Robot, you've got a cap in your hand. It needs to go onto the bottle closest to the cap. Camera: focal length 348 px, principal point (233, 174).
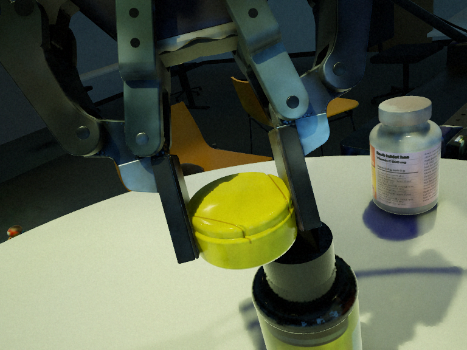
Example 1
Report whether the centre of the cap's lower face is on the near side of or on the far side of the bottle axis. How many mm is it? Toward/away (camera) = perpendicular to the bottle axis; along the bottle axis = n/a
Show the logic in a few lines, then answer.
Lower end at (245, 233), bottle at (294, 238)
Gap along the axis ≈ 17.2 mm
Pushed straight on, it lands at (254, 266)
Its miss has a component of 19.8 px to the near side
Scale that way ≈ 1.57 px/mm
Offset = 19.8 / 1.57 = 12.6 mm
Answer: near side, 12.6 mm

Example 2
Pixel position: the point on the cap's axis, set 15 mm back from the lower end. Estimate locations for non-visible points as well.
(238, 201)

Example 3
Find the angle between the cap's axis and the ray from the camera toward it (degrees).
53°

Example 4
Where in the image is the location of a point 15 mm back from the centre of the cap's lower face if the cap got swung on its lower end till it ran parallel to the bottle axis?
(237, 201)
